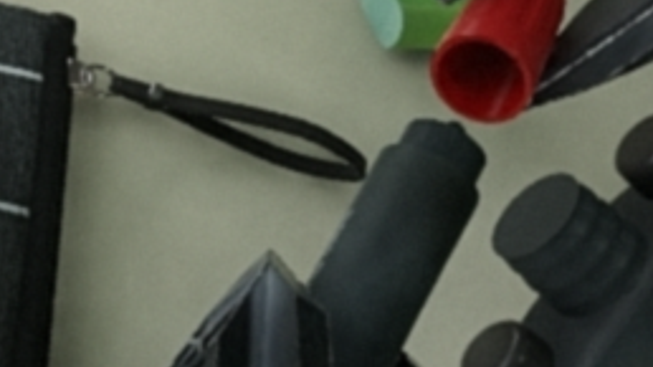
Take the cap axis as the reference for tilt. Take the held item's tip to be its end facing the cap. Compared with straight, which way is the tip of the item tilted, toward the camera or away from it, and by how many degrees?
Toward the camera, 20°
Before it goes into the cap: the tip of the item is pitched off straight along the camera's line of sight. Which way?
Toward the lens
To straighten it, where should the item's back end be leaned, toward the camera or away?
It should be leaned toward the camera.
